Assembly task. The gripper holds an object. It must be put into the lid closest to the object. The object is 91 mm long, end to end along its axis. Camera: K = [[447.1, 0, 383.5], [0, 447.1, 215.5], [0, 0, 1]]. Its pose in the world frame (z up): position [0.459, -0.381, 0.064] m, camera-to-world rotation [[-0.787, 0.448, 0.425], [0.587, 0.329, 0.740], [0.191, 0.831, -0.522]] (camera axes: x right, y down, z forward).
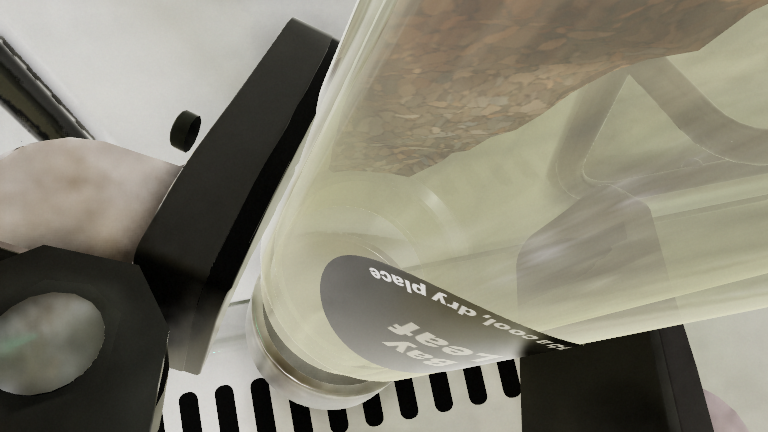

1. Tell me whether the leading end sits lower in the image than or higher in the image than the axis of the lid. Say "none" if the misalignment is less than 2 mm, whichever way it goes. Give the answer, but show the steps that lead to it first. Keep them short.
Leading end at (352, 281), lid at (342, 305)
Gap along the axis ≈ 18.5 mm
Pushed straight in, it lands at (329, 315)
Its miss has a component of 12.1 px toward the bottom of the picture
Scale that way ≈ 3.78 px/mm
Offset = 12.1 / 3.78 = 3.2 mm
=> Lower
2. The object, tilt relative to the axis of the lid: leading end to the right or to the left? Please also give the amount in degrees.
Left, 2°
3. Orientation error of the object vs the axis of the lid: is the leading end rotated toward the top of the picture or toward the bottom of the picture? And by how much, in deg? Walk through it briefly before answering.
Leading end at (352, 281)
50 mm back along its center line: (486, 168)
If it were straight, that would be at (466, 105)
The difference has a component of 54.4 px toward the bottom of the picture
At about 5.73 px/mm, that's 54.4 / 5.73 = 9.5 mm
Its rear end leans asin(9.5 / 50) = 11° that way, so its leading end points toward the top of the picture
=> Up, 11°
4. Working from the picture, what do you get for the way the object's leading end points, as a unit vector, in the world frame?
[0.83, 0.53, -0.19]
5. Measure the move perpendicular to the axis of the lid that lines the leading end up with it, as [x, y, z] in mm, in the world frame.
[-1.9, 3.0, -2.5]
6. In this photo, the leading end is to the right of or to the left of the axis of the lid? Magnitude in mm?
Left, 2.9 mm
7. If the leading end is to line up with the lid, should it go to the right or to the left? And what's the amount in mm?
Right, 2.9 mm
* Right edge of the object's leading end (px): (431, 296)
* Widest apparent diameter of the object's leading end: 180 px
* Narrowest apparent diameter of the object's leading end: 166 px
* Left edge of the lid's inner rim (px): (263, 292)
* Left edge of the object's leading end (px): (261, 264)
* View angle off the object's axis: 24°
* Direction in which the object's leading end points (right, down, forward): [-0.38, 0.39, 0.84]
